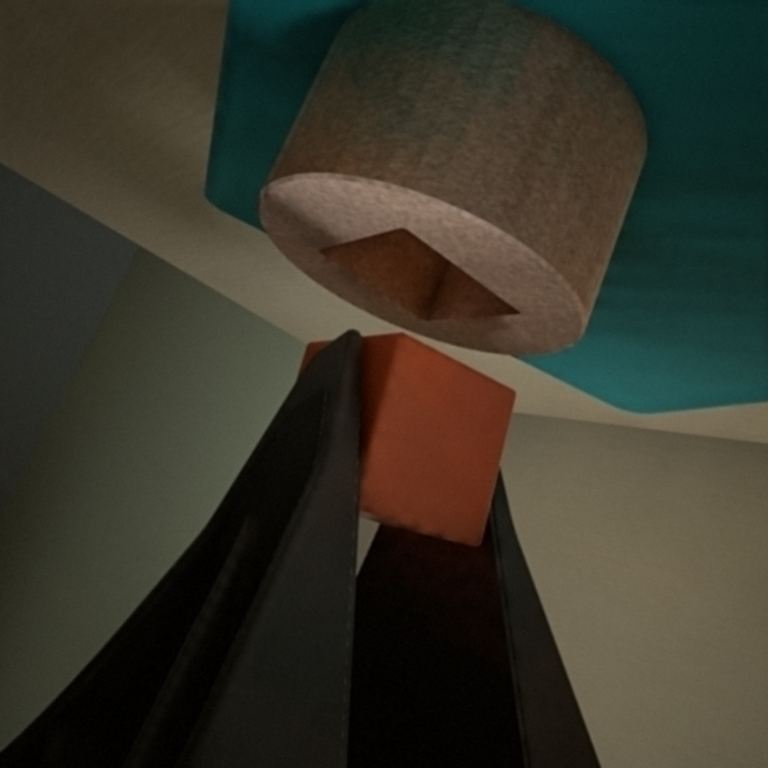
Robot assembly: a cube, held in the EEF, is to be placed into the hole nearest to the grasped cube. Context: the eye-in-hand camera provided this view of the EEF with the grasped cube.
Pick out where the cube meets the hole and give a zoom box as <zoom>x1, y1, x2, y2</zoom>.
<zoom>240, 140, 700, 600</zoom>
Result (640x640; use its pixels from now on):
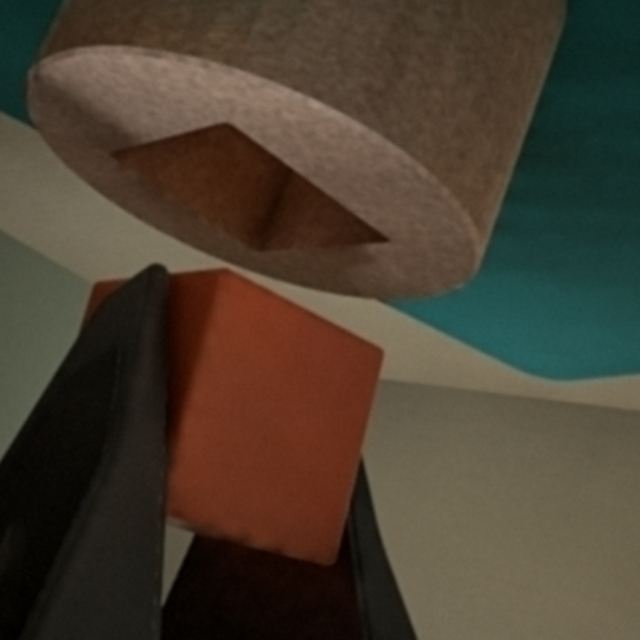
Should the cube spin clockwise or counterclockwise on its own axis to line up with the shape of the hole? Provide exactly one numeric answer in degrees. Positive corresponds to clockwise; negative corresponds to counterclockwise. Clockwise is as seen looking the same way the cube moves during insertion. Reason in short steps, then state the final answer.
Across its leading end, its midline runs from [153, 271] to [311, 349]
Matched to the hole, that would run from [150, 272] to [314, 349]
So it's rolled about 3° clockwise
Answer: -3
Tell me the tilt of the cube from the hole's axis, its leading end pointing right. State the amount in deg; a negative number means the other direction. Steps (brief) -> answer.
Leading end at [237, 312]
20 mm back along its center line: [197, 454]
If it were straight, that would be at [182, 449]
The difference has a component of 16.7 px right
At about 7.57 px/mm, that's 16.7 / 7.57 = 2.2 mm
Its rear end leans asin(2.2 / 20) = 6° that way, so its leading end points left
Answer: -6
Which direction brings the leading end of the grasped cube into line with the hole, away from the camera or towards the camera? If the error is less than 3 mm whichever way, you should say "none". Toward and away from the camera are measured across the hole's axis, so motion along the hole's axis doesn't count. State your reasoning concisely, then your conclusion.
Leading end at [237, 312], hole at [244, 196]
Gap along the axis ≈ 15.5 mm
Pushed straight in, it lands at [277, 213]
Its miss has a component of 3.3 px away from the camera
Scale that way ≈ 2.57 px/mm
Offset = 3.3 / 2.57 = 1.3 mm
Answer: none
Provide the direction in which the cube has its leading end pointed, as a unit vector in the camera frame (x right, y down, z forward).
[0.27, -0.94, 0.21]
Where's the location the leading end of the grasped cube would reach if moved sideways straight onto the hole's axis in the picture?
[202, 296]
